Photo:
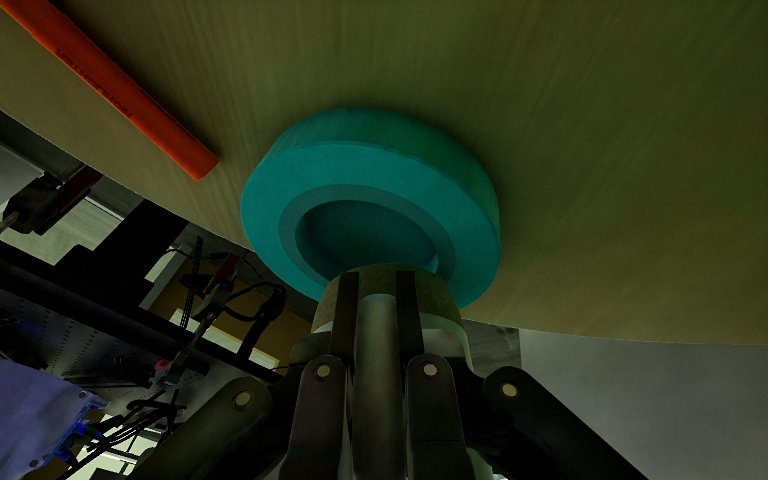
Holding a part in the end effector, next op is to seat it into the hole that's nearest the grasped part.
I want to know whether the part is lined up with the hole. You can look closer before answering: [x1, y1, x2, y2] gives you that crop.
[120, 40, 560, 480]
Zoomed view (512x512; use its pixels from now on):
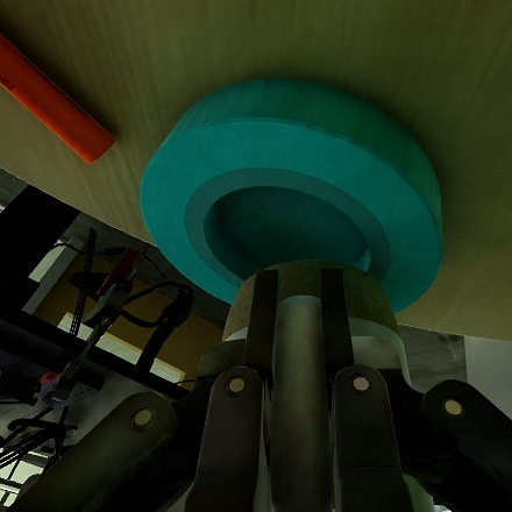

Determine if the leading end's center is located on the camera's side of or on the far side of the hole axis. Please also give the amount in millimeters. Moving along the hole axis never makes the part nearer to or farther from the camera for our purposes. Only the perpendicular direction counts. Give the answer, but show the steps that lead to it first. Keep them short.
Leading end at (309, 297), hole at (285, 250)
Gap along the axis ≈ 9.8 mm
Pushed straight in, it lands at (313, 281)
Its miss has a component of 23.5 px away from the camera
Scale that way ≈ 1.13 px/mm
Offset = 23.5 / 1.13 = 20.8 mm
=> Far side, 20.8 mm

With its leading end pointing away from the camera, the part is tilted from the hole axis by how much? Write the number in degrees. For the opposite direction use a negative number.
-2

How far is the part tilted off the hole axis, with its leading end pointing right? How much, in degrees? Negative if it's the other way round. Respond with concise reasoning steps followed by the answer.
Leading end at (309, 297)
50 mm back along its center line: (313, 396)
If it were straight, that would be at (288, 391)
The difference has a component of 25.8 px right
At about 2.25 px/mm, that's 25.8 / 2.25 = 11.5 mm
Its back end leans asin(11.5 / 50) = 13° that way, so its leading end points left
=> -13

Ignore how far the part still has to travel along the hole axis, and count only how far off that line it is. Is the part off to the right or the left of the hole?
It's off to the right.

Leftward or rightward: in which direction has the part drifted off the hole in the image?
Rightward

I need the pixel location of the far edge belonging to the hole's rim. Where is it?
(276, 293)

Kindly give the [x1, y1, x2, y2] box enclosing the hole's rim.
[204, 185, 369, 297]

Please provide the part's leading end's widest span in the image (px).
144 px

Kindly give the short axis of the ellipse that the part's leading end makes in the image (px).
69 px

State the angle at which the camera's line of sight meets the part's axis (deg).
62°

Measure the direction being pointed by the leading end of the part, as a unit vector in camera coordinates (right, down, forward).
[-0.03, -0.80, 0.60]

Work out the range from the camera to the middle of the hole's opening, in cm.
20.0 cm

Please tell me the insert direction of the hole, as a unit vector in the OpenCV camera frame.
[0.19, -0.73, 0.65]
